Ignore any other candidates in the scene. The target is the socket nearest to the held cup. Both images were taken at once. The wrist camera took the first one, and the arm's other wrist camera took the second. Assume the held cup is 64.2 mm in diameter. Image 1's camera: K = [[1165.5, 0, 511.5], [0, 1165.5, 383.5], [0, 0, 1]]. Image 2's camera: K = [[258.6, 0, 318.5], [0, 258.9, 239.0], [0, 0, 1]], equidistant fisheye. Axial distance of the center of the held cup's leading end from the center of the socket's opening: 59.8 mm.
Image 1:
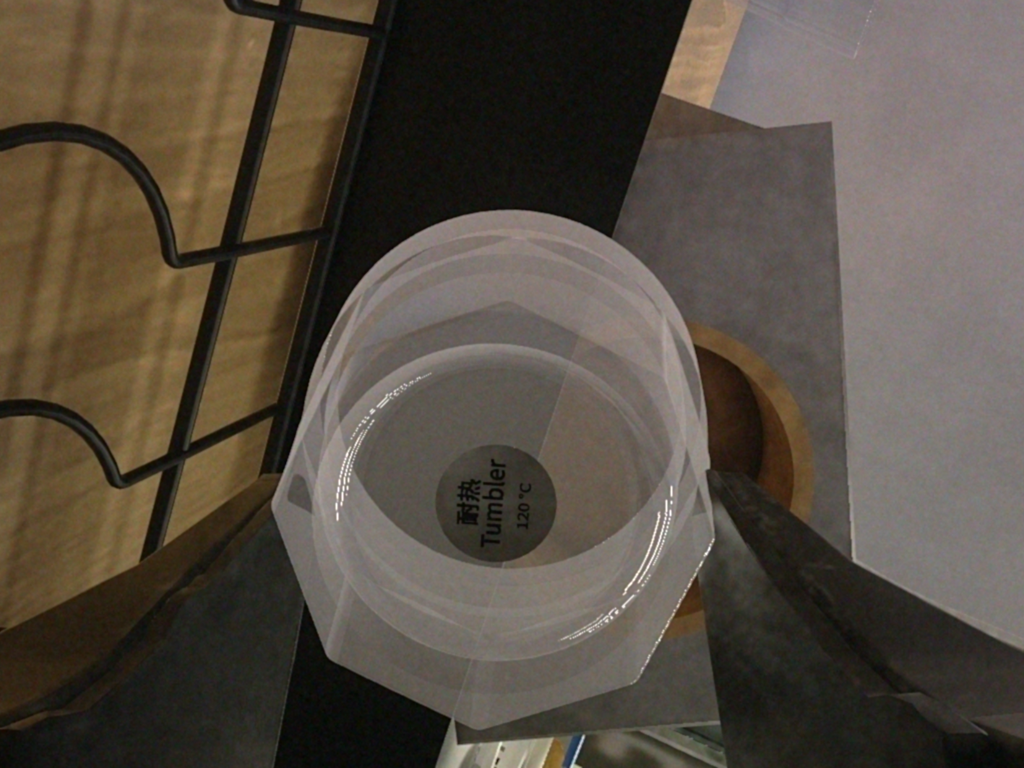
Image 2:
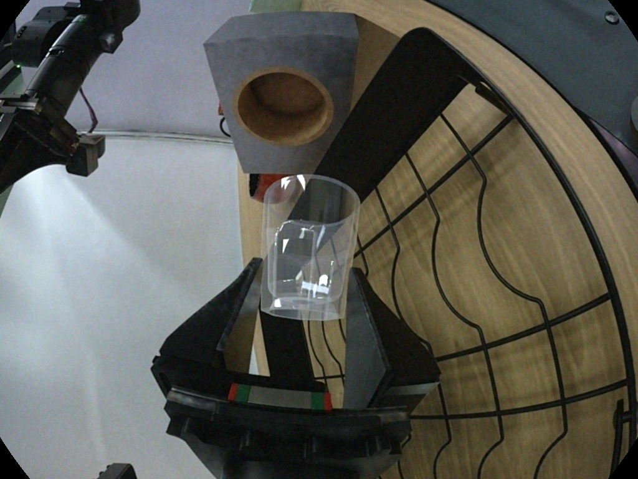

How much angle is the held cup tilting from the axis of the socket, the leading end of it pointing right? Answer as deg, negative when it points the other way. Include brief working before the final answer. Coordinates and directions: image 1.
Leading end at (509, 402)
50 mm back along its center line: (500, 472)
If it were straight, that would be at (496, 476)
The difference has a component of 4.1 px right
At about 7.9 px/mm, that's 4.1 / 7.9 = 0.5 mm
Its rear end leans asin(0.5 / 50) = 1° that way, so its leading end points left
=> -1
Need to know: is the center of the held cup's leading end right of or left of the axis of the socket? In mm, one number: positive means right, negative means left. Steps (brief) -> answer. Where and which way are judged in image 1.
Leading end at (509, 402), socket at (646, 482)
Gap along the axis ≈ 59.8 mm
Pushed straight in, it lands at (518, 351)
Its miss has a component of 129.1 px left
Scale that way ≈ 4.53 px/mm
Offset = 129.1 / 4.53 = 28.5 mm
=> -28.5
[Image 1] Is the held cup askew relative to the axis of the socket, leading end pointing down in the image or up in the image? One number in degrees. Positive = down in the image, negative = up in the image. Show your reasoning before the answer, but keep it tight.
Leading end at (509, 402)
50 mm back along its center line: (500, 472)
If it were straight, that would be at (496, 476)
The difference has a component of 4.0 px up in the image
At about 7.69 px/mm, that's 4.0 / 7.69 = 0.5 mm
Its rear end leans asin(0.5 / 50) = 1° that way, so its leading end points down in the image
=> 1
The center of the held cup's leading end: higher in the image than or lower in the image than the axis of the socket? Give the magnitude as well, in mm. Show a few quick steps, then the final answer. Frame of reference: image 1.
Leading end at (509, 402), socket at (646, 482)
Gap along the axis ≈ 59.8 mm
Pushed straight in, it lands at (518, 351)
Its miss has a component of 129.6 px up in the image
Scale that way ≈ 4.44 px/mm
Offset = 129.6 / 4.44 = 29.2 mm
=> Higher, 29.2 mm
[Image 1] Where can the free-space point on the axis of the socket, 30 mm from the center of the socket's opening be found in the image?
(658, 520)
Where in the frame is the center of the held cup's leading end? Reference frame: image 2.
(311, 204)
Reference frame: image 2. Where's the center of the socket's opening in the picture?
(281, 110)
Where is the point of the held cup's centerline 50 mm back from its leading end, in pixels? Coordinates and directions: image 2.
(305, 276)
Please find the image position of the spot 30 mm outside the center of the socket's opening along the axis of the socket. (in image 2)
(275, 138)
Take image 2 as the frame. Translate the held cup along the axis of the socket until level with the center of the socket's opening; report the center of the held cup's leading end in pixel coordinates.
(316, 142)
